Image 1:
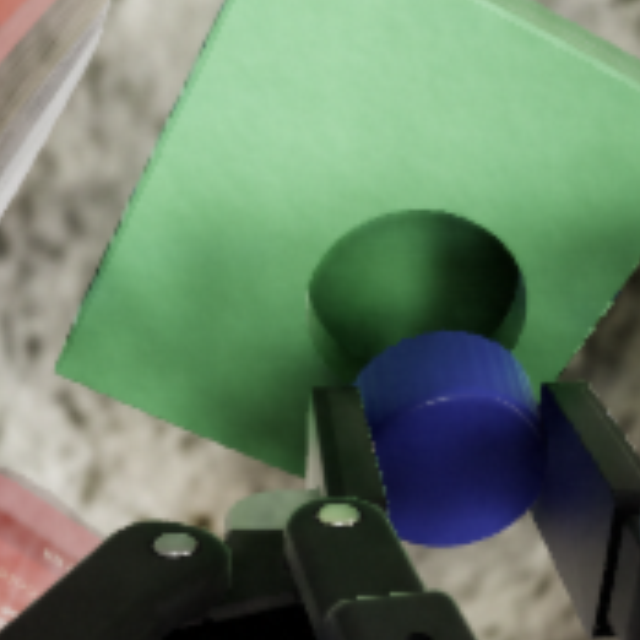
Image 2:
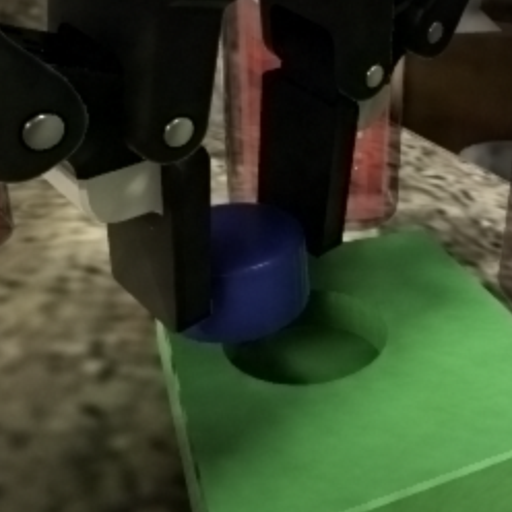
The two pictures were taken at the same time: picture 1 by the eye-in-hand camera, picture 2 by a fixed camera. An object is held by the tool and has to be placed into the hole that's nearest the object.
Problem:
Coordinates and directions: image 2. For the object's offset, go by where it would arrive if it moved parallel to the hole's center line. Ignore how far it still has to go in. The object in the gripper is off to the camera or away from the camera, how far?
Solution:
Away from the camera, 10 mm.

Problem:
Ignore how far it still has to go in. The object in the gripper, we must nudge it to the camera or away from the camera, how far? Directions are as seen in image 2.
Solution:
To the camera, 10 mm.

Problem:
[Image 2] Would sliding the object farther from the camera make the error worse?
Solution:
Yes

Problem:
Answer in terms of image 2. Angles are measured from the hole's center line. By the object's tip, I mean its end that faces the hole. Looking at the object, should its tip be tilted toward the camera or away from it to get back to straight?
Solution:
toward

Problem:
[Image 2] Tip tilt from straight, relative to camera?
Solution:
4° away from the camera.

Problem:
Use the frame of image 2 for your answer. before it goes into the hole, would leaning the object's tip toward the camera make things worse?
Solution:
no

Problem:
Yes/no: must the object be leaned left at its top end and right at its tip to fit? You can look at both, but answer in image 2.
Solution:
no

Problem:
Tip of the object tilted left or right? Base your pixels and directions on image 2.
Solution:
Right

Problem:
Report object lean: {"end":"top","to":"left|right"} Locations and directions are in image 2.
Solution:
{"end":"top","to":"left"}

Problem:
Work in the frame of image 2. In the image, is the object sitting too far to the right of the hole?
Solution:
No

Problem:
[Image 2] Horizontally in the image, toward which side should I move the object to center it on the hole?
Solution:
The right.
